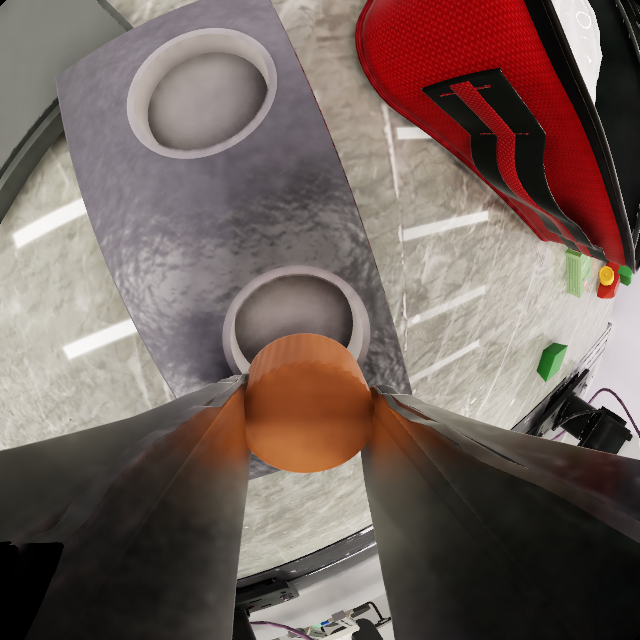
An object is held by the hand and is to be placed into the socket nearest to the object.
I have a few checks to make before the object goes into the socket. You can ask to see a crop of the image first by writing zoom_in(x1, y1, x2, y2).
zoom_in(180, 230, 480, 530)
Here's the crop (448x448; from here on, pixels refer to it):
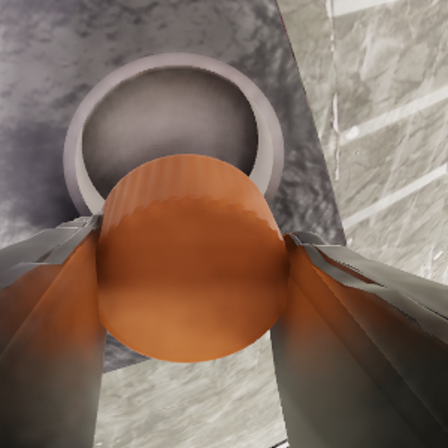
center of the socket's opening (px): (175, 165)
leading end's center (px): (185, 236)
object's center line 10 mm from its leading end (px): (189, 271)
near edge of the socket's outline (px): (154, 67)
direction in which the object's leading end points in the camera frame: [-0.10, -0.29, 0.95]
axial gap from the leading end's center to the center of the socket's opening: 2.0 mm
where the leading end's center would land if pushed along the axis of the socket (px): (184, 231)
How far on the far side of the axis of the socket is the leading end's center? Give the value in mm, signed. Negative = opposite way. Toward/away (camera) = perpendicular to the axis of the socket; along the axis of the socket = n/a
11.6
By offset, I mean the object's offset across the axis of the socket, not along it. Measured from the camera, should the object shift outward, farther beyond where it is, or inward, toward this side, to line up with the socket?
Inward
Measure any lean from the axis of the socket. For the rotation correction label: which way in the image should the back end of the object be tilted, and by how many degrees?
Right, 3°
